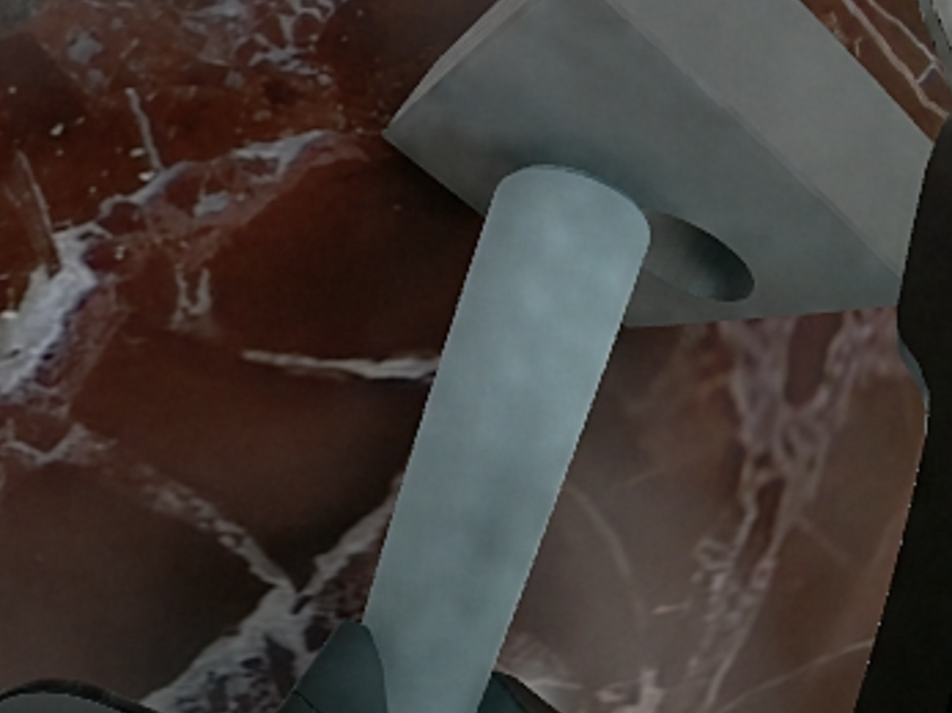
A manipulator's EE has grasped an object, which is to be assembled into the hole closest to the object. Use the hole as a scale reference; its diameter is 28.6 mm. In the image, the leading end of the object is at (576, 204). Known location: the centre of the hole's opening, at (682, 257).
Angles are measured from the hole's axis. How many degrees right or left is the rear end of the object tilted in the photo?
12° right.
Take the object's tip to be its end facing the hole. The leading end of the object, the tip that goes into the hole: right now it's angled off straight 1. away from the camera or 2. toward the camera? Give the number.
1
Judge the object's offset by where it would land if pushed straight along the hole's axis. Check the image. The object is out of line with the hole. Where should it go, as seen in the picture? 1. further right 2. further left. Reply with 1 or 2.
1
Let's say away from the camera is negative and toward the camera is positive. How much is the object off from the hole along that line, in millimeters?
+7.1 mm
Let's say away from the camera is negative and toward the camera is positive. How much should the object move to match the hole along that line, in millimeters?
-7.1 mm
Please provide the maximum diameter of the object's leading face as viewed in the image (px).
147 px
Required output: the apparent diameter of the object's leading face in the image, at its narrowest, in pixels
76 px
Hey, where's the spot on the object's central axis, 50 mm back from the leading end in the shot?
(483, 477)
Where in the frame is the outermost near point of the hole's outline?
(704, 230)
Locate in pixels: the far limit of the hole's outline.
(664, 280)
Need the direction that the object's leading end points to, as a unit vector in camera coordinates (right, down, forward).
[0.26, -0.80, 0.54]
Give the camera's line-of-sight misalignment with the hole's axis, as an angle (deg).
66°
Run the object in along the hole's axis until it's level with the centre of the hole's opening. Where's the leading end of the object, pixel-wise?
(588, 184)
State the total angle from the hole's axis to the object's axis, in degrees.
14°
